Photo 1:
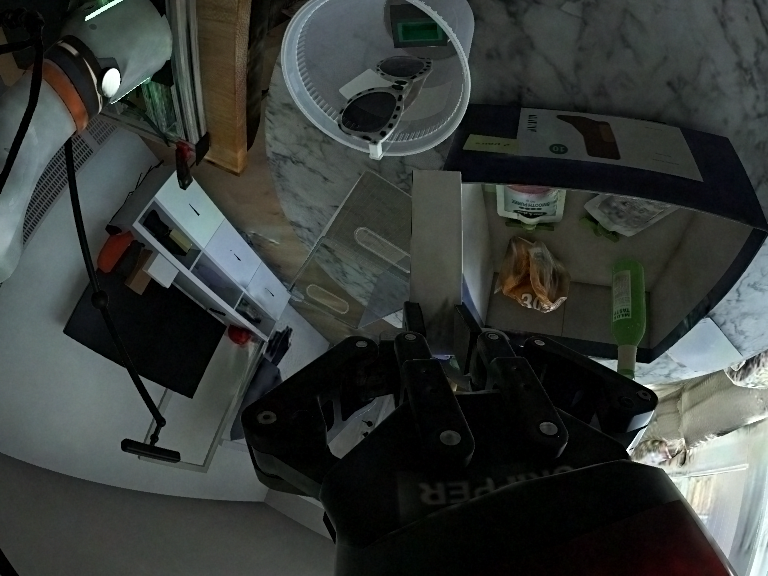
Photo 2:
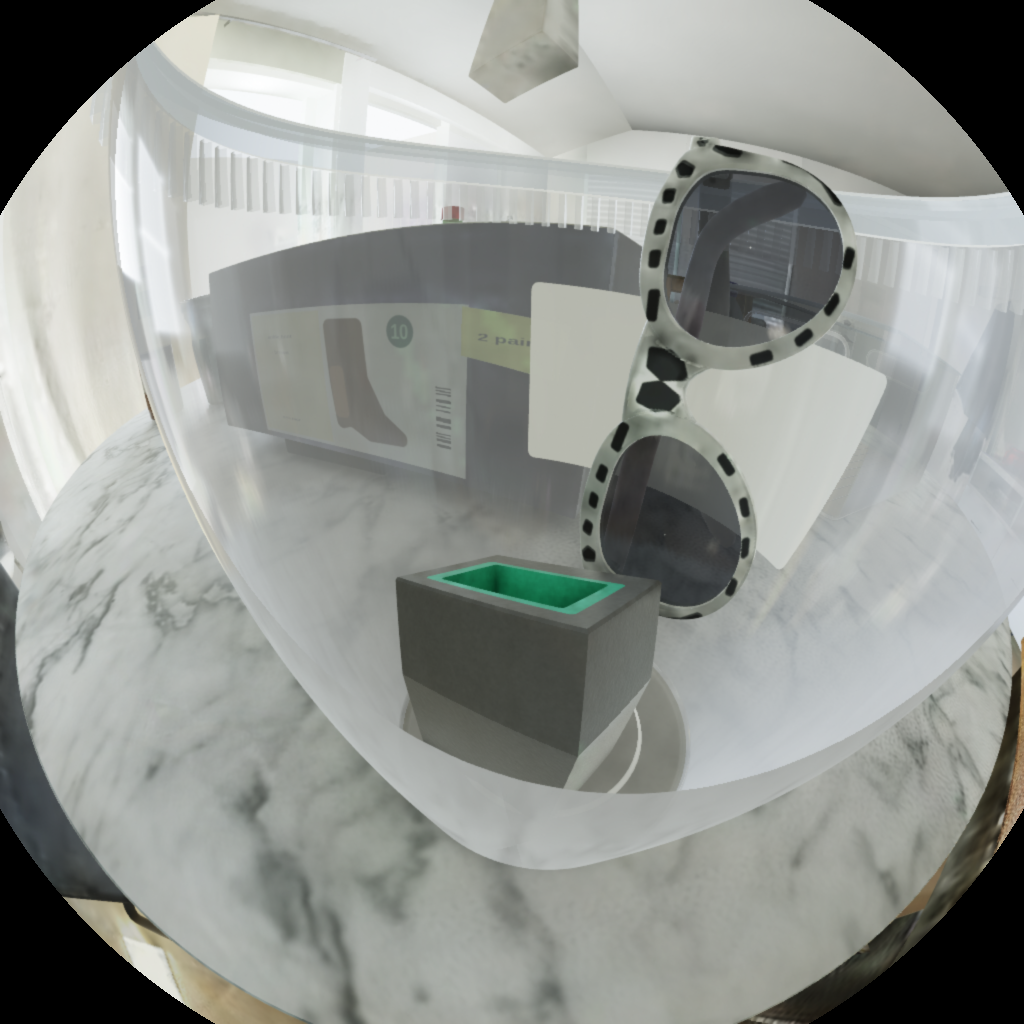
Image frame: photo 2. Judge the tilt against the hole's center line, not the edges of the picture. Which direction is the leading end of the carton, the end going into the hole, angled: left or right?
left
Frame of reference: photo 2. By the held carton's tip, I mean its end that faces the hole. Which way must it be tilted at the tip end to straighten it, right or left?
right
